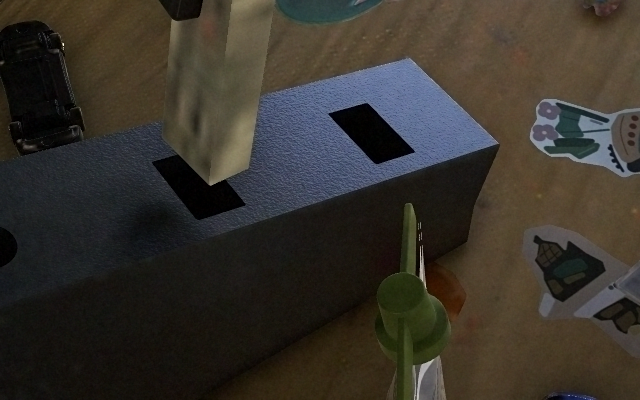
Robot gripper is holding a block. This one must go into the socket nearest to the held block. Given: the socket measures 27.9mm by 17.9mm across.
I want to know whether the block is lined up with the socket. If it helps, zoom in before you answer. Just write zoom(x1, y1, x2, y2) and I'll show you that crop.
zoom(20, 0, 340, 320)
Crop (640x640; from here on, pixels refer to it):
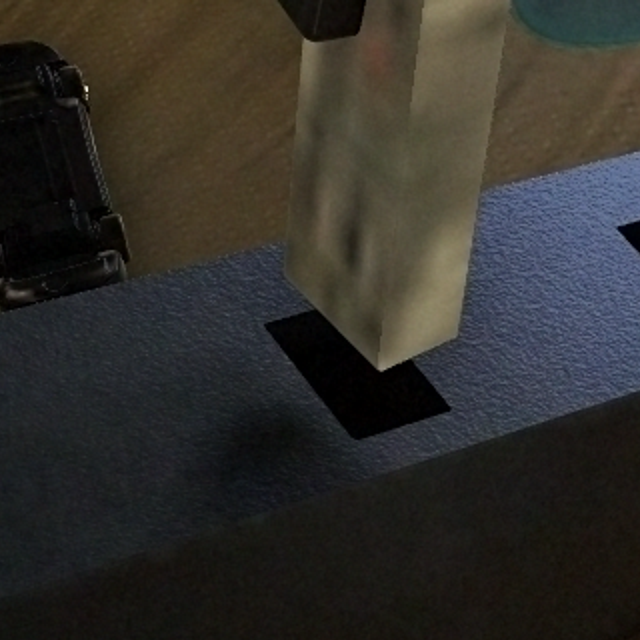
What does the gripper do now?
Tilt the block's tail end 4° to the right and 3° away from the viewer, pivoting on its leading end. Twist it 5° clockwise, as seen from its tail end. Then slide it straight in.
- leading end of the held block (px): (370, 306)
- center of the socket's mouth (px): (357, 366)
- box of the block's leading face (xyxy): [281, 241, 460, 374]
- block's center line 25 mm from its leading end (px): (384, 178)
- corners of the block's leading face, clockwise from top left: (281, 275), (361, 241), (460, 337), (379, 374)
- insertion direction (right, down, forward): [-0.23, 0.72, 0.66]
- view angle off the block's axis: 47°
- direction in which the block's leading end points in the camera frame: [-0.15, 0.70, 0.70]
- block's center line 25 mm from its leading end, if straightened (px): (398, 176)
